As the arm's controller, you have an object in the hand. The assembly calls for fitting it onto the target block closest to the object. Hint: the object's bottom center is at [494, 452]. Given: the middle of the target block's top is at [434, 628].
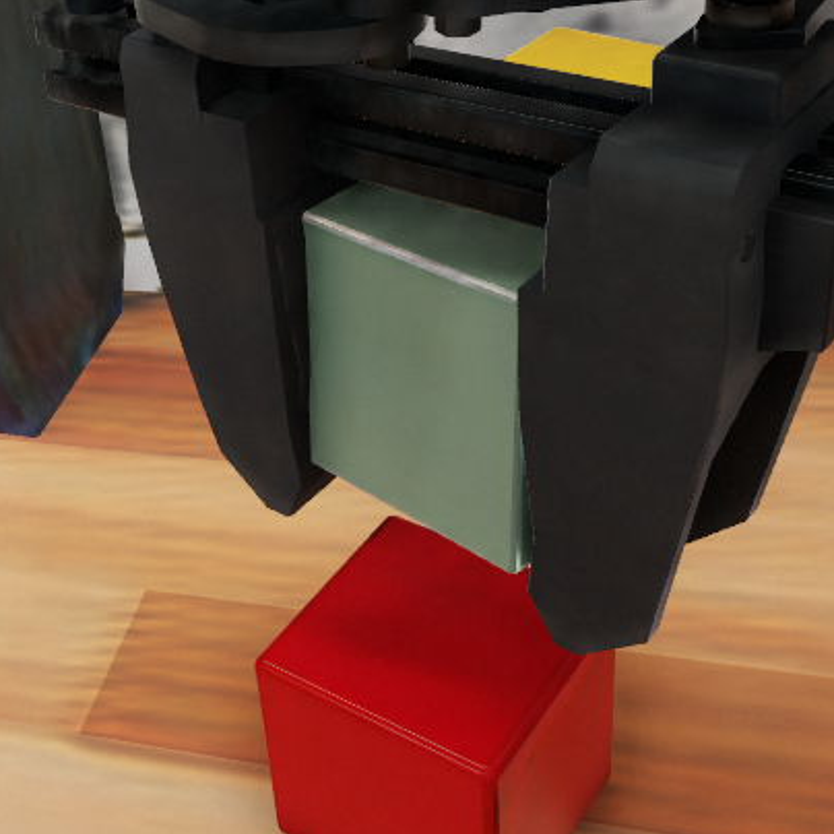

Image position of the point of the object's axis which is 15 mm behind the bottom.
[497, 323]

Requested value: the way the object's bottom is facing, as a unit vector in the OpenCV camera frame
[0.09, 0.89, 0.45]

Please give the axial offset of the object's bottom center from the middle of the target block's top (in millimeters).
24.4

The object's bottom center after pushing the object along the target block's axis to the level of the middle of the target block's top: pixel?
[499, 625]

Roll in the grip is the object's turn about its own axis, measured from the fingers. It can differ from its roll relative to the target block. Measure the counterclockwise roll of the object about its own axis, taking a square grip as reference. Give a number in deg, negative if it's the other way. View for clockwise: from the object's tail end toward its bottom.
-8

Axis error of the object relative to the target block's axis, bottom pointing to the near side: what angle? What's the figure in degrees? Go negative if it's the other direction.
+5

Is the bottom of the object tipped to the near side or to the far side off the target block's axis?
near side

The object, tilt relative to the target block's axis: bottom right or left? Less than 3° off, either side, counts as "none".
none

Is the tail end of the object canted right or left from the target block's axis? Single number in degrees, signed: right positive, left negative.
+2

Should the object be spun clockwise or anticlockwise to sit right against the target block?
anticlockwise
